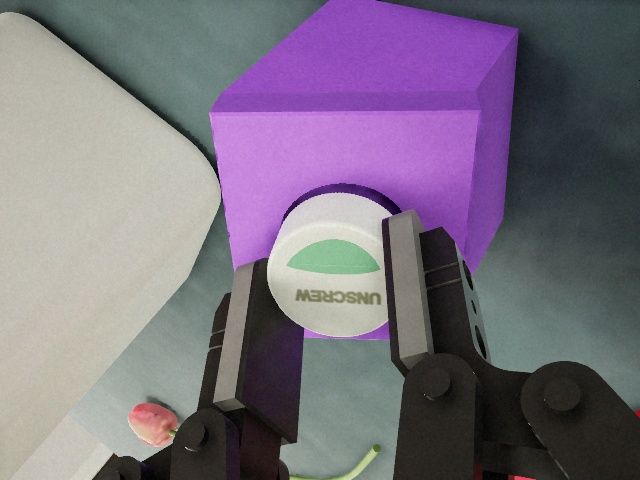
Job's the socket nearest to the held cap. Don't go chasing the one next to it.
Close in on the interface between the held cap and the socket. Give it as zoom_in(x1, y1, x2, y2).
zoom_in(240, 100, 490, 350)
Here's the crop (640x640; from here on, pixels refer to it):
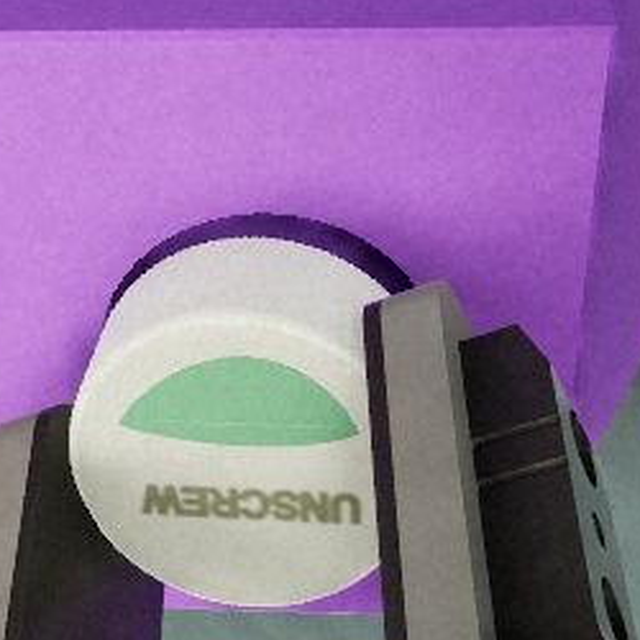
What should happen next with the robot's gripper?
Swing the held cap's rear end 5 deg right and 3 deg to the far side, pivoting on its leading end. Then slide it straight in.
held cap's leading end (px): [262, 387]
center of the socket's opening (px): [268, 362]
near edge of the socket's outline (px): [283, 214]
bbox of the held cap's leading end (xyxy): [98, 235, 433, 523]
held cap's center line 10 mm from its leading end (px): [247, 446]
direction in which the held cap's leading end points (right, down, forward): [0.16, -0.51, 0.85]
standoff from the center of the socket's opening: 4.0 mm
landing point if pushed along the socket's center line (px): [265, 363]
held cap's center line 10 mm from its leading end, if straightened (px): [256, 453]
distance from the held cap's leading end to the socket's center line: 0.3 mm
